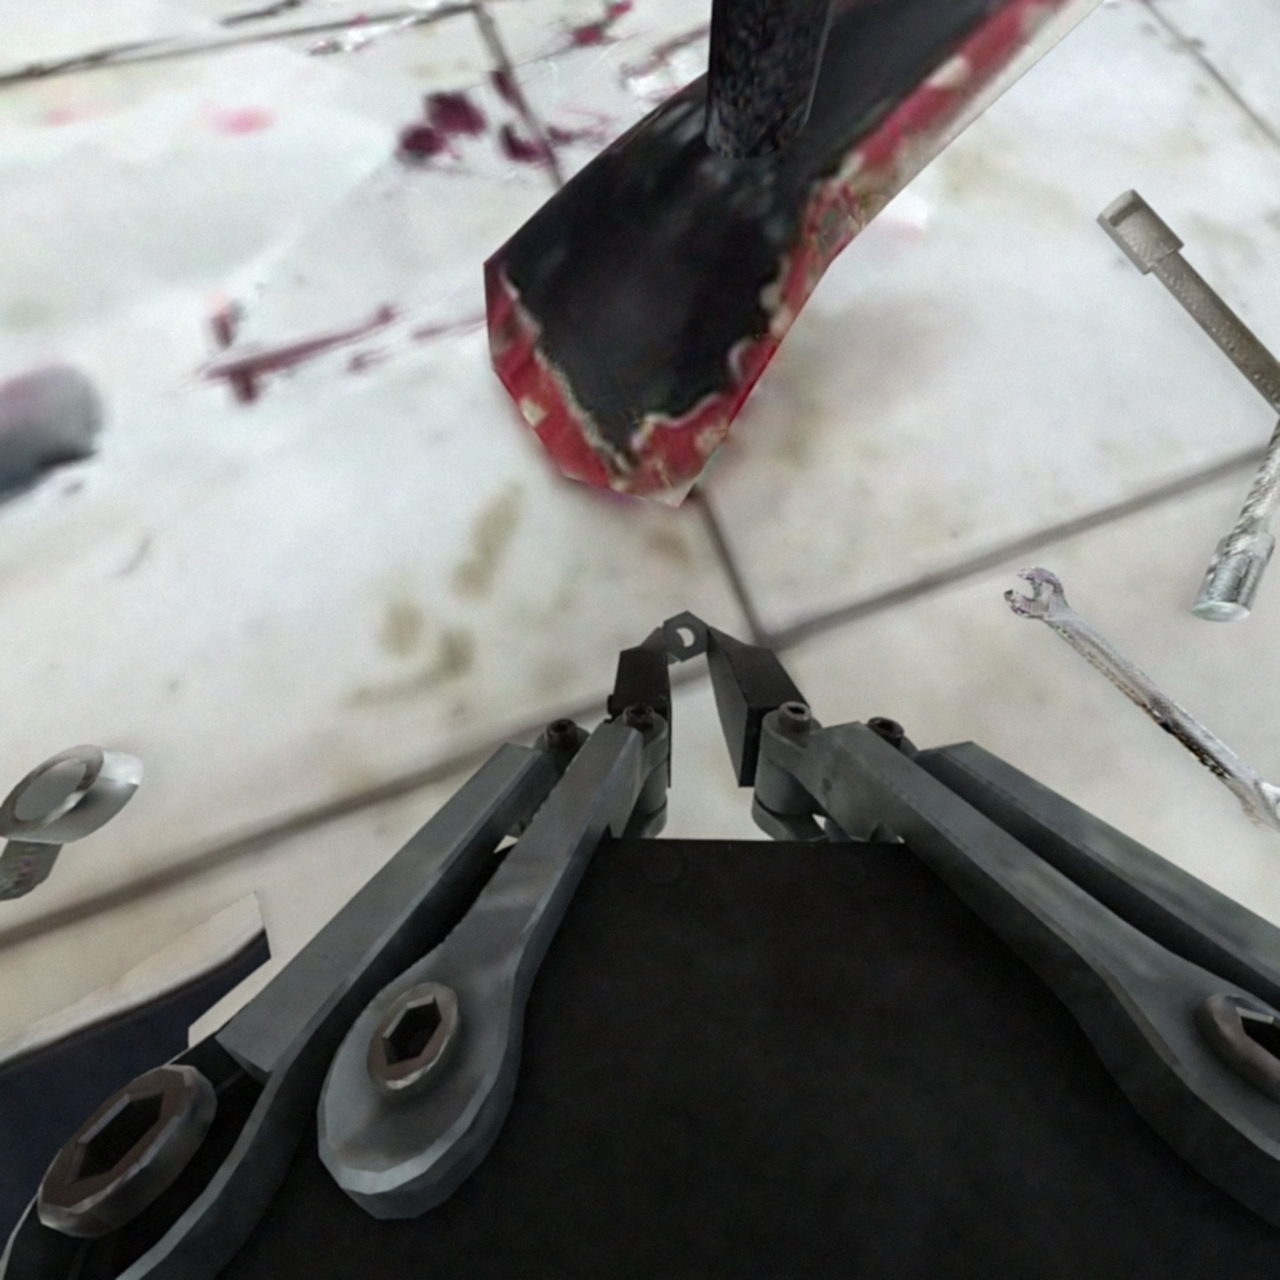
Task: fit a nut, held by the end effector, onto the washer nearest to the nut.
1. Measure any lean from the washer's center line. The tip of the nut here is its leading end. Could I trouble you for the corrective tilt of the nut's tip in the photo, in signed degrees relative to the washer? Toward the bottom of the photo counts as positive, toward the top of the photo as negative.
+4.9°
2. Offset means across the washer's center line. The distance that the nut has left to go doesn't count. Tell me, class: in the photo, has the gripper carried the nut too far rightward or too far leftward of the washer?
It has carried it too far rightward.
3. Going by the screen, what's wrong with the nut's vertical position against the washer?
It's low
